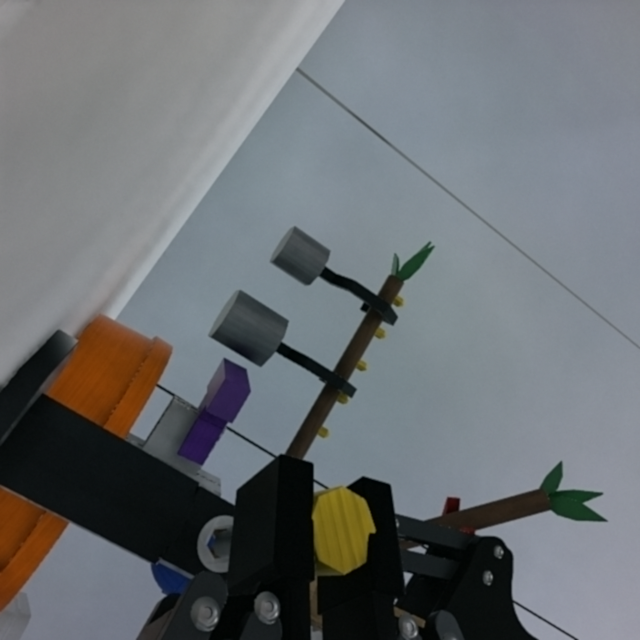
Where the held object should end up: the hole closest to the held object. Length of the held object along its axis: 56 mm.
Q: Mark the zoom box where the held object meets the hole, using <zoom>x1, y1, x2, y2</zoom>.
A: <zoom>160, 490, 260, 590</zoom>
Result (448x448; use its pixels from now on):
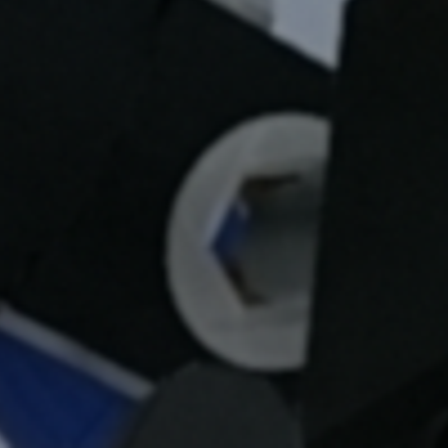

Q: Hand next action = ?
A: Swing the held object's back end 5° down in the image and 3° closer to the camera, pivoting on its leading end. Move the held object 1 mm up in the image and 3 mm farther from the camera. Then slide it straight in.

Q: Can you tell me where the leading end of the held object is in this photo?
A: [259, 248]

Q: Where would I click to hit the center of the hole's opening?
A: [283, 240]

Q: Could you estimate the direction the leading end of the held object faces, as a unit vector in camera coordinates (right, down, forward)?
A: [-0.54, 0.36, 0.76]

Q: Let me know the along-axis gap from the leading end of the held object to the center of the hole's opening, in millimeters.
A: 5 mm

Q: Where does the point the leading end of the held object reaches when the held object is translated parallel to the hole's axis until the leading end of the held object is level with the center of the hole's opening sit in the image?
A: [231, 244]

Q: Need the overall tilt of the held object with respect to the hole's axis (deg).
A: 6°
